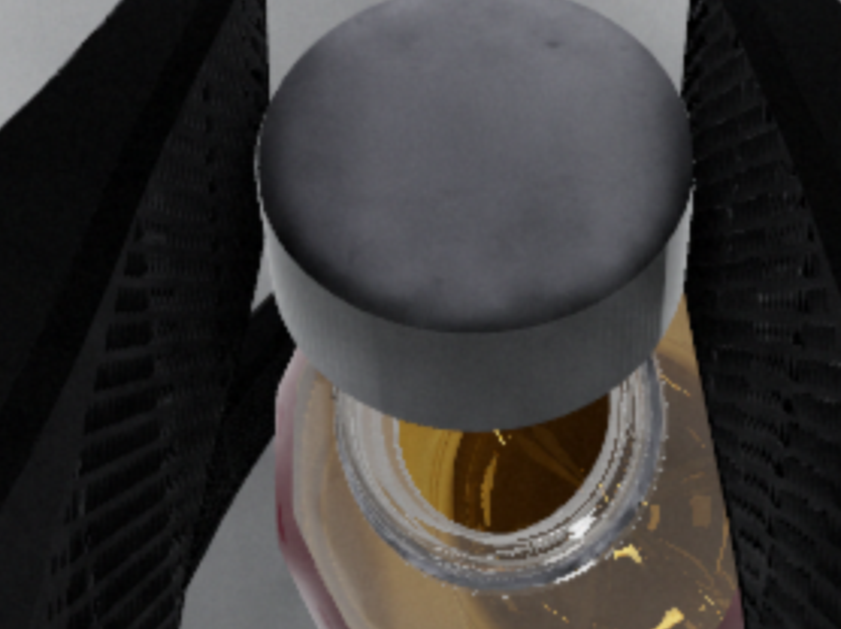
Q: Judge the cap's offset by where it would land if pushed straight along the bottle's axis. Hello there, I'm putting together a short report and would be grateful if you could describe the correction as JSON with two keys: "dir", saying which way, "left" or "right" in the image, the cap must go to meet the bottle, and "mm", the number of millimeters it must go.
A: {"dir": "left", "mm": 3}
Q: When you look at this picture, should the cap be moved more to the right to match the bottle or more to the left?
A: left
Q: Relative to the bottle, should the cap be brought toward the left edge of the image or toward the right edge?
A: It should be brought toward the left edge.
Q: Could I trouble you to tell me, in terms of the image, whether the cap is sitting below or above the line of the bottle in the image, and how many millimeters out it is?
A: Above, 7 mm
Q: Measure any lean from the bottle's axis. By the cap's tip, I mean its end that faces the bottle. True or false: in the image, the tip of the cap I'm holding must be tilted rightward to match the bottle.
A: True
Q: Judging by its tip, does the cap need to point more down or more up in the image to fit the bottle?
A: up
